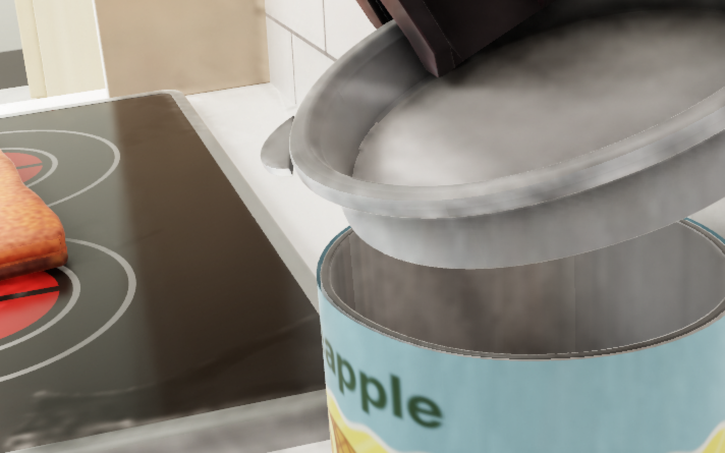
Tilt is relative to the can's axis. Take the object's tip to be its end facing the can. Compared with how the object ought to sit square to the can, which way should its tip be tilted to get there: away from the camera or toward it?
Toward it

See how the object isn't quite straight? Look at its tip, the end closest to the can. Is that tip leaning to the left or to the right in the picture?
Right

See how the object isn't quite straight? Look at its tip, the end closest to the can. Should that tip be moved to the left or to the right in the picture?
Left

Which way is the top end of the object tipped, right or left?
It's tipped left.

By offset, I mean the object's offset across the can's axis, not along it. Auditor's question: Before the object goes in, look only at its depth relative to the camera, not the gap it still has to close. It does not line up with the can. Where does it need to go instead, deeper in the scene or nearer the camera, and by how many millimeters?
Deeper in the scene, 23.3 mm

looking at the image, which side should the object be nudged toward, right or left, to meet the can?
left

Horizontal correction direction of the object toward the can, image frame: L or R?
L
